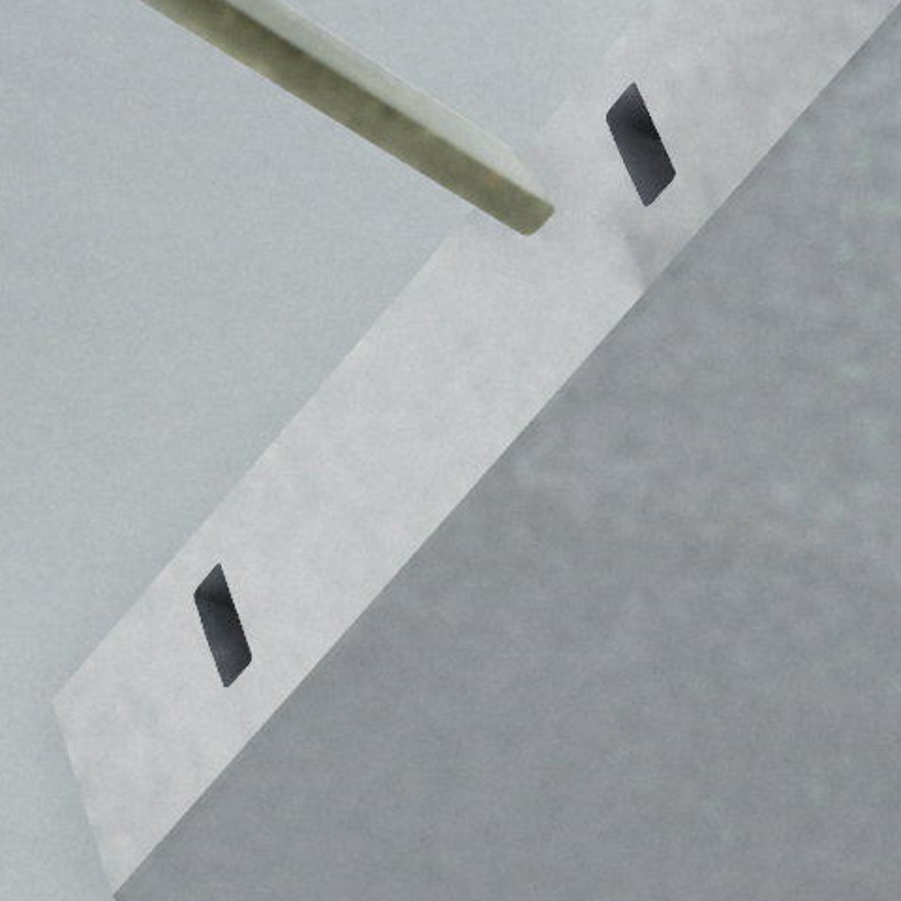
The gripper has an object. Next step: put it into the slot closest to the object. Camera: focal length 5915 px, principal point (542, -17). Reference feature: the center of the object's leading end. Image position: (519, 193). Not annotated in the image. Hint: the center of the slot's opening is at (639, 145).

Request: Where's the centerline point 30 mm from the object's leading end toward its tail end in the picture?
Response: (249, 24)

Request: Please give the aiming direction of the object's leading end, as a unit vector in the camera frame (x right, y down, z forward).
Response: [0.64, 0.42, 0.64]

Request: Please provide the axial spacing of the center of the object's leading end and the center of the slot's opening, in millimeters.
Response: 9.8 mm

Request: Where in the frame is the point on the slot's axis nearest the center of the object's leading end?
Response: (541, 107)

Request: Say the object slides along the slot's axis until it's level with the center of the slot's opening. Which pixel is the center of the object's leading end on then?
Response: (617, 230)

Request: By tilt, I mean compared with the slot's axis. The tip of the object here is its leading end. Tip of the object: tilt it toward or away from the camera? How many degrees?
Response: Toward, 5°

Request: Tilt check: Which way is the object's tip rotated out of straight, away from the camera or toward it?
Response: The tip is rotated 5° away from the camera.

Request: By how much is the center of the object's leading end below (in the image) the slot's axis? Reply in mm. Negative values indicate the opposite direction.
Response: 6.6

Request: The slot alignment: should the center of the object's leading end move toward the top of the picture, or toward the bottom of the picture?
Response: up

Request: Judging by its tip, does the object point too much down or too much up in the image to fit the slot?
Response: down

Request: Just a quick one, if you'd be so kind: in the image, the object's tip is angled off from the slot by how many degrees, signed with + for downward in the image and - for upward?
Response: +9°

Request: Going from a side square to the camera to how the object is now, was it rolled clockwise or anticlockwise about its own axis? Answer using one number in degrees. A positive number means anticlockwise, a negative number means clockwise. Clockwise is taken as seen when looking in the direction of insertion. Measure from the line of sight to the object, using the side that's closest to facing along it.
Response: -14

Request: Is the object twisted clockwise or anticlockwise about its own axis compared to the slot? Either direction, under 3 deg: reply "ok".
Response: anticlockwise
